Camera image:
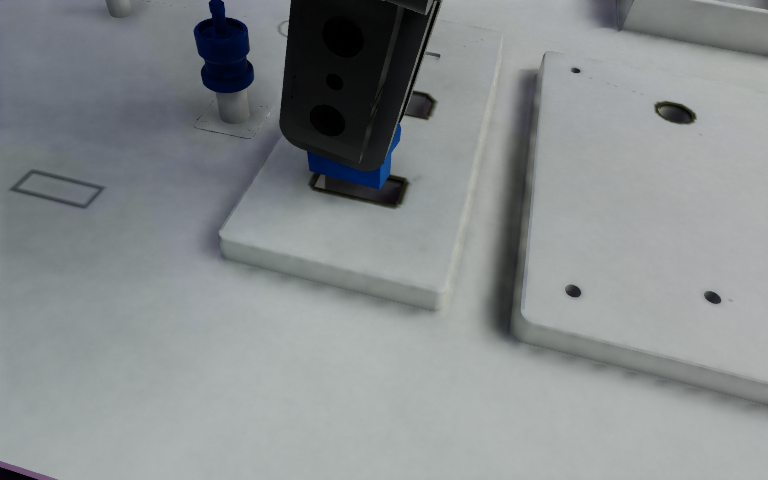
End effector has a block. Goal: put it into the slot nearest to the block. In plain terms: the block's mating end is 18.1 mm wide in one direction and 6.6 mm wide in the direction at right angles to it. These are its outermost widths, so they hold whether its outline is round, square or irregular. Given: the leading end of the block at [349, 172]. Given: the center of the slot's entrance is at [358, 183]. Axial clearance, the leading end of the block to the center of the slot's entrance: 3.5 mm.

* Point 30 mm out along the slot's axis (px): [364, 70]
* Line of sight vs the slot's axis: 48 degrees
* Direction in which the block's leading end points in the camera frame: [-0.02, 0.69, 0.72]
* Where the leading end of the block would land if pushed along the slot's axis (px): [349, 183]
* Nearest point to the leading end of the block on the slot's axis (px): [359, 172]

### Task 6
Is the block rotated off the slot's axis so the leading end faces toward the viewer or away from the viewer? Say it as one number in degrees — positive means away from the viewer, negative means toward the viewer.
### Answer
-2

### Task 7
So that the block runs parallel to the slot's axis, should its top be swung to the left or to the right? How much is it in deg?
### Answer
Right, 3 degrees

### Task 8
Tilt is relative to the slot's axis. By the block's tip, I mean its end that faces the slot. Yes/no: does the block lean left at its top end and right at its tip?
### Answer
yes

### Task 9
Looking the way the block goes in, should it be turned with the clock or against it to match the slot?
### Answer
Against it

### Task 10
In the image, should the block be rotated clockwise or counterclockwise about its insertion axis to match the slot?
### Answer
counterclockwise

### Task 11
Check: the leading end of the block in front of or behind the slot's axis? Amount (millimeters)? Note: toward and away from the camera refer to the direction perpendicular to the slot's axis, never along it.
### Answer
In front, 0.2 mm
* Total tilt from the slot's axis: 4 degrees
